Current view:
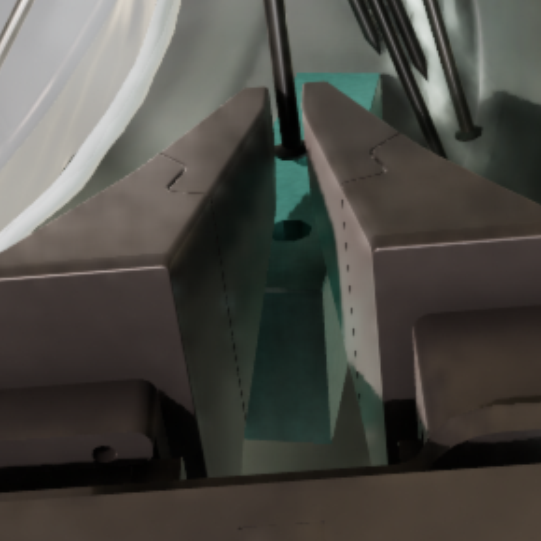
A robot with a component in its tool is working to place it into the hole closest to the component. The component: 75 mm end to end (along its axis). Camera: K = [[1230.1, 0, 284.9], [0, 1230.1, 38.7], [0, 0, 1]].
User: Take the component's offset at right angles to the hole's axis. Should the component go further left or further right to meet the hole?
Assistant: left
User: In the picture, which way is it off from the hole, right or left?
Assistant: right
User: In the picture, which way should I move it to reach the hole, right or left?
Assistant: left
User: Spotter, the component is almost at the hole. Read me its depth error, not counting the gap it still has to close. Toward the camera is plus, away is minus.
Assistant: -2 mm
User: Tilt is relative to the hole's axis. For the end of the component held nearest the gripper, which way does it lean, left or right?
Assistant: left
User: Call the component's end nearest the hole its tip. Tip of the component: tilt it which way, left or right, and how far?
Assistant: 3° to the left
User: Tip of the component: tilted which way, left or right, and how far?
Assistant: 3° to the right
